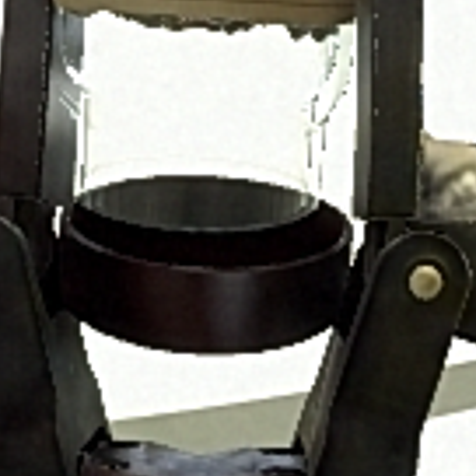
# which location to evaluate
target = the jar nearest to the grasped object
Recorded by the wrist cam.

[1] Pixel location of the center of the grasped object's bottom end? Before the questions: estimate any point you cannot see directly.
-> [206, 215]
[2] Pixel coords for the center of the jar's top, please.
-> [194, 189]
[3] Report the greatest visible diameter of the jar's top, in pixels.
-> 250
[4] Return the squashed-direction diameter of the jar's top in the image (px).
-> 74
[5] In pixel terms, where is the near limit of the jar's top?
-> [191, 232]
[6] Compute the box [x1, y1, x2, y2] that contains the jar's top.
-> [69, 155, 319, 231]
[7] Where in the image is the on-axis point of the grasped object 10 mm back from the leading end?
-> [203, 277]
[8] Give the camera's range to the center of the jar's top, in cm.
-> 14.3 cm
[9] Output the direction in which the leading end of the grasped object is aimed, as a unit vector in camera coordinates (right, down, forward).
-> [0.05, -0.96, -0.27]
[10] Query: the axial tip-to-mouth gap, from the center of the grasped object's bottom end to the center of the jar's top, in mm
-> 2.4
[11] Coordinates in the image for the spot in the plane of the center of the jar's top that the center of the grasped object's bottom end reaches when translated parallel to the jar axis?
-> [207, 200]
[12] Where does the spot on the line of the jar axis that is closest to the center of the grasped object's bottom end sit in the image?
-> [194, 203]
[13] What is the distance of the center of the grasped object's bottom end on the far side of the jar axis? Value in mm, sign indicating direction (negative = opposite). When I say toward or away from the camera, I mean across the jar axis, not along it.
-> -5.4
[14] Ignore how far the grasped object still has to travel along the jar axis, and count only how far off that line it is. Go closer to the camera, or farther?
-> Farther.
